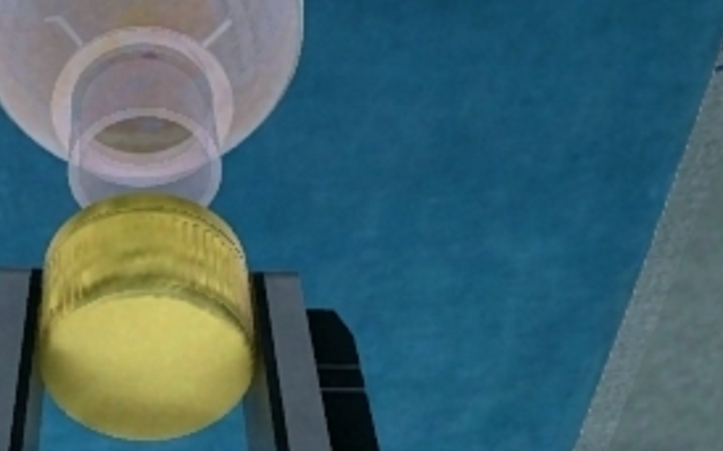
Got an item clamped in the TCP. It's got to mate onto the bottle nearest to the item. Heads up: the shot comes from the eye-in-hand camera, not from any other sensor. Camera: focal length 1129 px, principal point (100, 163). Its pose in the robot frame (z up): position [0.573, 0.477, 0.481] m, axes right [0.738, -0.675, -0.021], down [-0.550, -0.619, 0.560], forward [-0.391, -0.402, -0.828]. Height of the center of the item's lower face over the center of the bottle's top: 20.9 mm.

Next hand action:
Move the item 4.3 mm toward the camera. Then guide it straight on.
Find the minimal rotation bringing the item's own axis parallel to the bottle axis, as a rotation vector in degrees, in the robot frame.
[0, -1, 0]
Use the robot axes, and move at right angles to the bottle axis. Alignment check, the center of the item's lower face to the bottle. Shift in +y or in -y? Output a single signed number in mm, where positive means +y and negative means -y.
3.1
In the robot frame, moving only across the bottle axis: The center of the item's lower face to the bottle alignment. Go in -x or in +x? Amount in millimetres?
+x, 3.0 mm
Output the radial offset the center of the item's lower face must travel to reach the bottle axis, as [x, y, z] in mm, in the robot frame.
[3.0, 3.1, 0.0]
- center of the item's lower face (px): (144, 275)
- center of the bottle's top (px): (144, 173)
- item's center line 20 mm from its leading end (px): (146, 368)
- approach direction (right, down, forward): [0.02, -0.56, 0.83]
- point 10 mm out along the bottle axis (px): (145, 209)
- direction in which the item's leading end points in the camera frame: [0.02, -0.55, 0.83]
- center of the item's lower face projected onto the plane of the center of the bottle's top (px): (143, 194)
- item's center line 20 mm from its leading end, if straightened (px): (146, 369)
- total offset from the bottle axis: 4.3 mm
